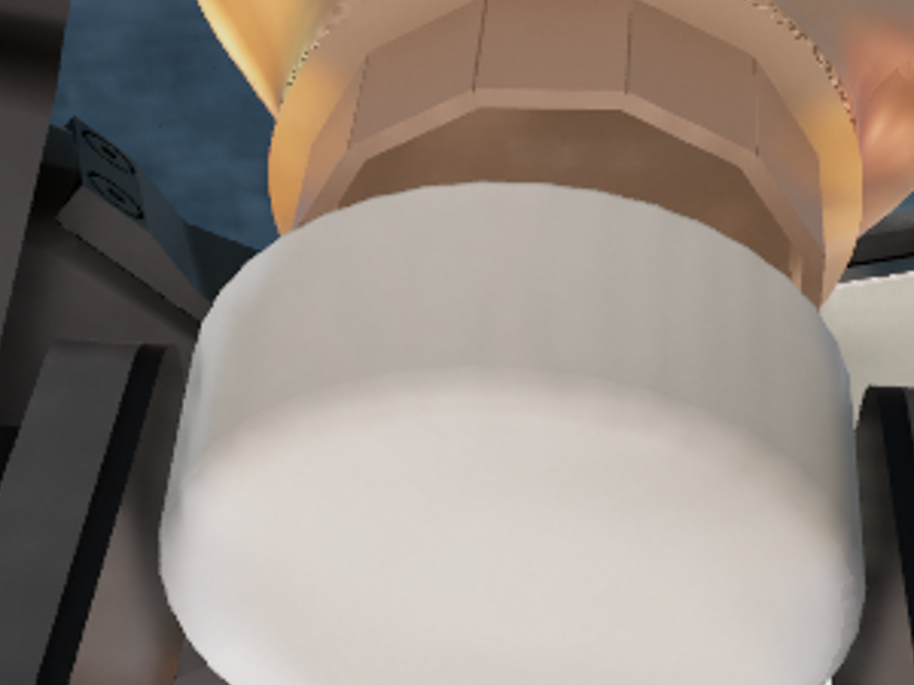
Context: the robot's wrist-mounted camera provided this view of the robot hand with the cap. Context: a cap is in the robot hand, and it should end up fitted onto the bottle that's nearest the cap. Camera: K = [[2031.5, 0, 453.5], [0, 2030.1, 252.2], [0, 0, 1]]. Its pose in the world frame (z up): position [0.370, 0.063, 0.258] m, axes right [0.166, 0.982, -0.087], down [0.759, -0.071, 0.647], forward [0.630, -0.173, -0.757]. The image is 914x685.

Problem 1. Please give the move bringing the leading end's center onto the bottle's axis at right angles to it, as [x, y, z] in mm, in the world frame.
[0.1, 1.6, 0.0]

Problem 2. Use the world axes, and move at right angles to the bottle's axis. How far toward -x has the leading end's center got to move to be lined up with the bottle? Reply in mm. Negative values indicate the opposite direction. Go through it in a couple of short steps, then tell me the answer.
Move to the right ≈ 1.6 mm, along [0.20, 0.98, 0.00]
Move further from the camera ≈ -0.2 mm, along [0.98, -0.20, 0.00]
x: 1.6 × 0.2 + -0.2 × 0.98 = 0.1 mm
Final answer: -0.1

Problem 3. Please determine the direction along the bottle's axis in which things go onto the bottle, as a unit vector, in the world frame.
[0.00, 0.00, -1.00]

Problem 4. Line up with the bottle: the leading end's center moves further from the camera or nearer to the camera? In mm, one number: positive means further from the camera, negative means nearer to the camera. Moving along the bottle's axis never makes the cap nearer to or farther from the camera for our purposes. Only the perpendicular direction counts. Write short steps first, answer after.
Leading end at (521,408), bottle at (555,303)
Gap along the axis ≈ 9.7 mm
Pushed straight on, it lands at (530,304)
Its miss has a component of 2.6 px further from the camera
Scale that way ≈ 11.35 px/mm
Offset = 2.6 / 11.35 = 0.2 mm
Final answer: -0.2

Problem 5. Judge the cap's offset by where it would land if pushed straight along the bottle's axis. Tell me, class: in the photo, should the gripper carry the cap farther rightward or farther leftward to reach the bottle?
It should carry it farther rightward.

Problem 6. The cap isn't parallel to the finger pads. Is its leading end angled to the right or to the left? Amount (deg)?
0 degrees

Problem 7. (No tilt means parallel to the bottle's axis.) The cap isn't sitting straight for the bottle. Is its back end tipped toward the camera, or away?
Away

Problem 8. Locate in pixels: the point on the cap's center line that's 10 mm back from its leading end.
(511,542)

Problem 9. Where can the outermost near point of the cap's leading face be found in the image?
(539,176)

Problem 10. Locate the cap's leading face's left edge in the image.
(193,382)

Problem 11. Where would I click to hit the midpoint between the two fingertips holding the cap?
(509,534)

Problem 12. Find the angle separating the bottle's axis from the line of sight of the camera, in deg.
42

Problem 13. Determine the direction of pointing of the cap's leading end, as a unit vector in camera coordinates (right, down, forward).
[0.08, -0.74, 0.67]

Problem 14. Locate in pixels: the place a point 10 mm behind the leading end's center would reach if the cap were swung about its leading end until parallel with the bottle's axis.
(511,529)
